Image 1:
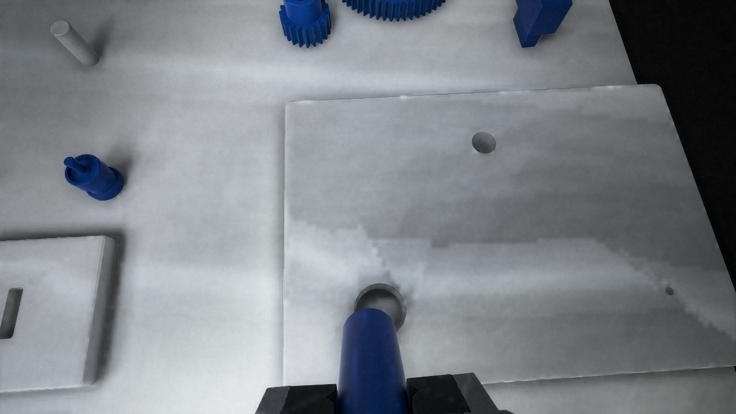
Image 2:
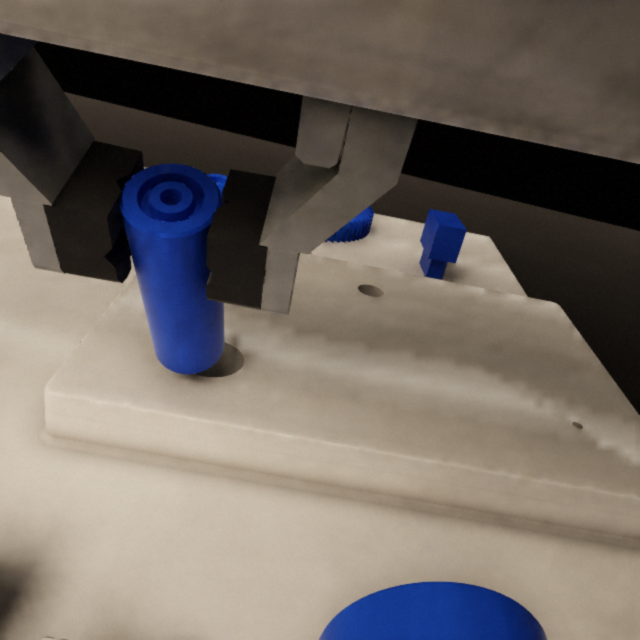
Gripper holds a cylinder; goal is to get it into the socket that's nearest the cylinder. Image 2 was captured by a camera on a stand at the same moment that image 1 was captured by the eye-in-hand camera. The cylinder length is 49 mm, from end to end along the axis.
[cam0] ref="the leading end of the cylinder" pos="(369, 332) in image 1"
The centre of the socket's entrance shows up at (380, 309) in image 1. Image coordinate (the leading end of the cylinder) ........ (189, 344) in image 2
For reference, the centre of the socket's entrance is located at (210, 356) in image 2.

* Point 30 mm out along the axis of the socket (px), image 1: (385, 300)
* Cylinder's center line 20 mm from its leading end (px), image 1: (371, 372)
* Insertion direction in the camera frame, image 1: [-0.01, 0.33, 0.94]
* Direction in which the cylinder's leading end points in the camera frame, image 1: [-0.03, -0.18, 0.98]
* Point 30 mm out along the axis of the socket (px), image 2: (223, 246)
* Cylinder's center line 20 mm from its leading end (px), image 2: (183, 296)
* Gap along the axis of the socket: 7.1 mm
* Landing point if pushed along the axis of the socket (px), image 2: (187, 369)
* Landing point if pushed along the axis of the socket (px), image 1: (368, 332)
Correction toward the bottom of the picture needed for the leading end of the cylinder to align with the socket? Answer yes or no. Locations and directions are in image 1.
No
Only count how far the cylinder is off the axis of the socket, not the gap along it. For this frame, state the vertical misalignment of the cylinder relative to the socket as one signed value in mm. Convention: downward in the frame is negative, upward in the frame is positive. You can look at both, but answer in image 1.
-7.2 mm
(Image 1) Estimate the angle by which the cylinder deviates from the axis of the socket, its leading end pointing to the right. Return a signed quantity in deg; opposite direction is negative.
-1
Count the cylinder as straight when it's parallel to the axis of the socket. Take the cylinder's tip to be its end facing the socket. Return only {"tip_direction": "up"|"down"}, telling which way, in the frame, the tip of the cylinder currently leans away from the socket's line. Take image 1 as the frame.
{"tip_direction": "up"}
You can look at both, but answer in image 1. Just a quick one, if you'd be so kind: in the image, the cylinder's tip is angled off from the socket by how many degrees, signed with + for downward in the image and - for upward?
-30°
